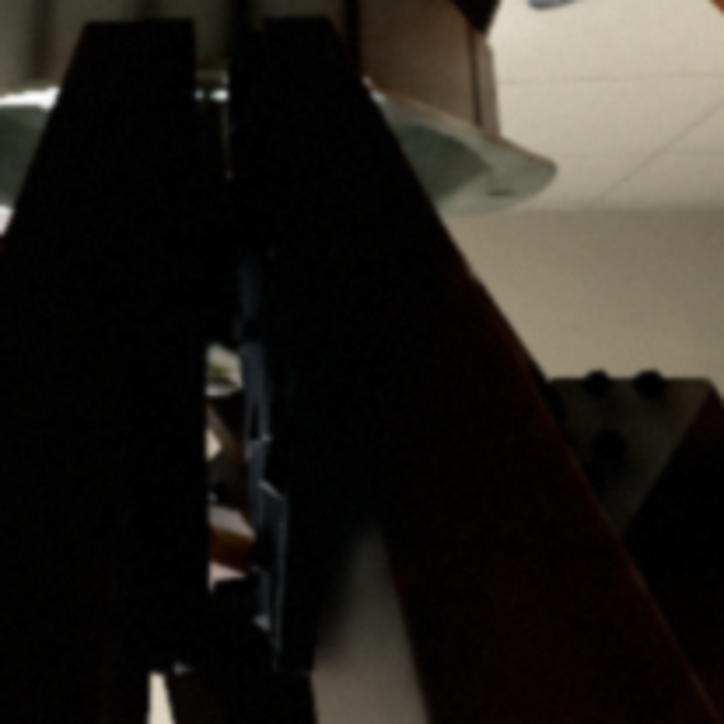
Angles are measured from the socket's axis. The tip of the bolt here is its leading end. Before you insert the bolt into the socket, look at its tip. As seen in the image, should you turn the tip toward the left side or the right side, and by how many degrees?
The right side, 3 degrees

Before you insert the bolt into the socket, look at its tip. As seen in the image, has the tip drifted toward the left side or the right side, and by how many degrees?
The left side, 3 degrees

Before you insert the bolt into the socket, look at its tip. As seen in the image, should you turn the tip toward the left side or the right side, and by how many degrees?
The right side, 3 degrees

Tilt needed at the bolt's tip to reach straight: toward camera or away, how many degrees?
Toward, 20°

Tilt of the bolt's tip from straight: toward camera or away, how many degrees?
Away, 20°

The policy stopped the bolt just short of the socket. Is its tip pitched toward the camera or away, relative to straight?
Its tip is pitched away from the camera.
